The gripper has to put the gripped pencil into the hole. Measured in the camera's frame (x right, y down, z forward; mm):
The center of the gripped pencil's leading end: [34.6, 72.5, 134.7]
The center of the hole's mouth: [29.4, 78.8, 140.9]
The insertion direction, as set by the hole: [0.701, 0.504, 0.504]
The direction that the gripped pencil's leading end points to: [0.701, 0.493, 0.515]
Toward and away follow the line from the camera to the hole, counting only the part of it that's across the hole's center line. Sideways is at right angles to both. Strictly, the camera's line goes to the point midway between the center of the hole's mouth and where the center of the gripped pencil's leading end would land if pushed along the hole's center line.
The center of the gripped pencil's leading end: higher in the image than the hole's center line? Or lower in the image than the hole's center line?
higher
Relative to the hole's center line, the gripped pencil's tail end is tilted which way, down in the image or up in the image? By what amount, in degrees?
down, 1 deg
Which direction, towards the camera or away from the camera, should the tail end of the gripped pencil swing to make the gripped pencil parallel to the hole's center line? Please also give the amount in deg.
0 deg
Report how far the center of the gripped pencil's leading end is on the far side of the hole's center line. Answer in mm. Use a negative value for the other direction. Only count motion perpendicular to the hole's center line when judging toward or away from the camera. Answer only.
-8.7
